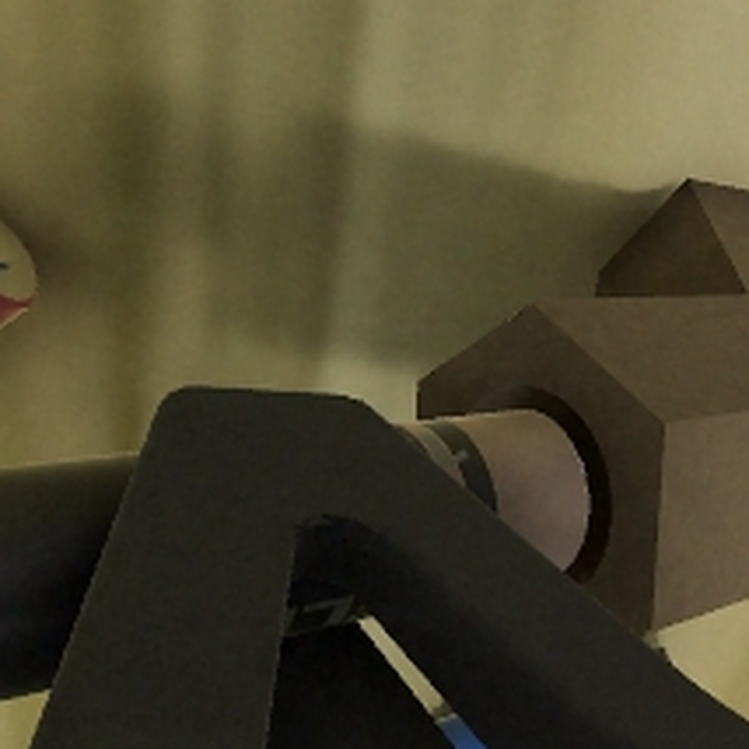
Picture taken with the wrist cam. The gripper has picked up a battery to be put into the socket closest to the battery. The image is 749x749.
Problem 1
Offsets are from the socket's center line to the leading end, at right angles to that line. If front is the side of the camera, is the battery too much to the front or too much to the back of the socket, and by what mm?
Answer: Too much to the front, 3.9 mm.
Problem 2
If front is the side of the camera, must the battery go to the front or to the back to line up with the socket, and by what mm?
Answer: To the back, 3.9 mm.
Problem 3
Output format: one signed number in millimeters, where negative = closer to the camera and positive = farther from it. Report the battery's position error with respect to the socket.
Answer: -3.9
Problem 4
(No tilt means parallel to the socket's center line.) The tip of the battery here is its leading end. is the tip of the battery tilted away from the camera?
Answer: no
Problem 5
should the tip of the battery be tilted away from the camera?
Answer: yes
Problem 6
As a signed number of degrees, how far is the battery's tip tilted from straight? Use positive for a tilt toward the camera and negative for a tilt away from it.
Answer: +7°
